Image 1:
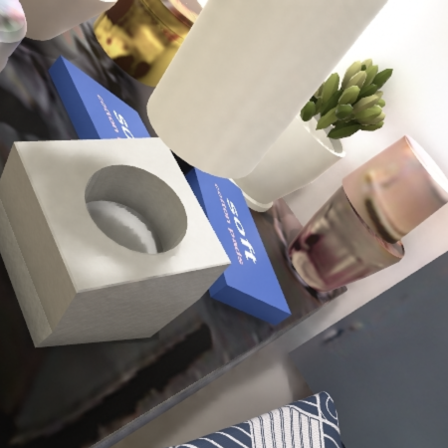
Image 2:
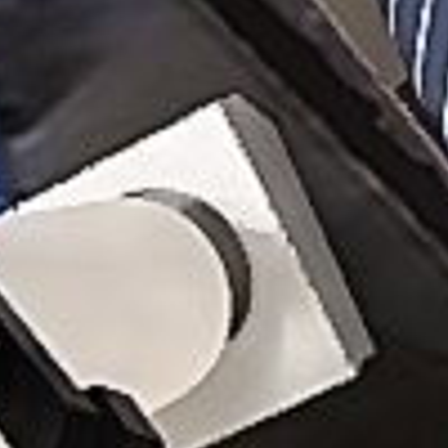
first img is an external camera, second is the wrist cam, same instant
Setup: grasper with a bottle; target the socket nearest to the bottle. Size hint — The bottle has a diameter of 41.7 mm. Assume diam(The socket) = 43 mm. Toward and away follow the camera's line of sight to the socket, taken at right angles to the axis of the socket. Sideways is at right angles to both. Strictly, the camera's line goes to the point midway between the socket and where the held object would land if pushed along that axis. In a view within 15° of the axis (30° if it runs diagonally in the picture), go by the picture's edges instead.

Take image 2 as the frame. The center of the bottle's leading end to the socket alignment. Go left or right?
left
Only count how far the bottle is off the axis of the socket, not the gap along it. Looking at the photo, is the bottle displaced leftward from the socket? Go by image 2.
No
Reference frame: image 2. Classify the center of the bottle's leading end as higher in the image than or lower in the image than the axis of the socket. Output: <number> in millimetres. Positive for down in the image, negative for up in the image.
-4.0
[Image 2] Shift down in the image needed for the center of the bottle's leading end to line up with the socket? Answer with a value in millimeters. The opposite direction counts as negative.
4.0
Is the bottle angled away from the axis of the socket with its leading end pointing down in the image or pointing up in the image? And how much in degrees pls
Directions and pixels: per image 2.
3° down
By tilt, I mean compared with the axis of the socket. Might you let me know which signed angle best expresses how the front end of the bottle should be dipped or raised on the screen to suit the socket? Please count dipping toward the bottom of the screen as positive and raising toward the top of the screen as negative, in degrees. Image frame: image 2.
-3°
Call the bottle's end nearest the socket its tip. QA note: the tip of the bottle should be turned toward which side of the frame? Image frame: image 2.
Left
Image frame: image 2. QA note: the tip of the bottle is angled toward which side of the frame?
Right
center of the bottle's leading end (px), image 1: (202, 132)
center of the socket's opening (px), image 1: (137, 207)
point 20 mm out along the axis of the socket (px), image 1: (158, 174)
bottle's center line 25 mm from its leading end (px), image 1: (243, 74)
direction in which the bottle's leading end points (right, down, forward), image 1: [-0.49, 0.62, 0.61]
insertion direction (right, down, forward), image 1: [-0.44, 0.57, 0.69]
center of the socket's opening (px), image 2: (158, 282)
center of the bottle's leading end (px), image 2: (128, 303)
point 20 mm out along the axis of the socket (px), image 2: (140, 298)
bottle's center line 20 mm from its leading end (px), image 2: (95, 315)
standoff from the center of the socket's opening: 48.0 mm
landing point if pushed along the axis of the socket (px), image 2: (174, 266)
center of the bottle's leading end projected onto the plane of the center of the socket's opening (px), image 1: (146, 217)
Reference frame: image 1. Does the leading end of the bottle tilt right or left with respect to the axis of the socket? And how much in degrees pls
1° left
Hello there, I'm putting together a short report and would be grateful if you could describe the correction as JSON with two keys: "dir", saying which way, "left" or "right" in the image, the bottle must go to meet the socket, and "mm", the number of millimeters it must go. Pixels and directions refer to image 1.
{"dir": "left", "mm": 5.0}
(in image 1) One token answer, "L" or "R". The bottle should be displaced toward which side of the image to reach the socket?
L
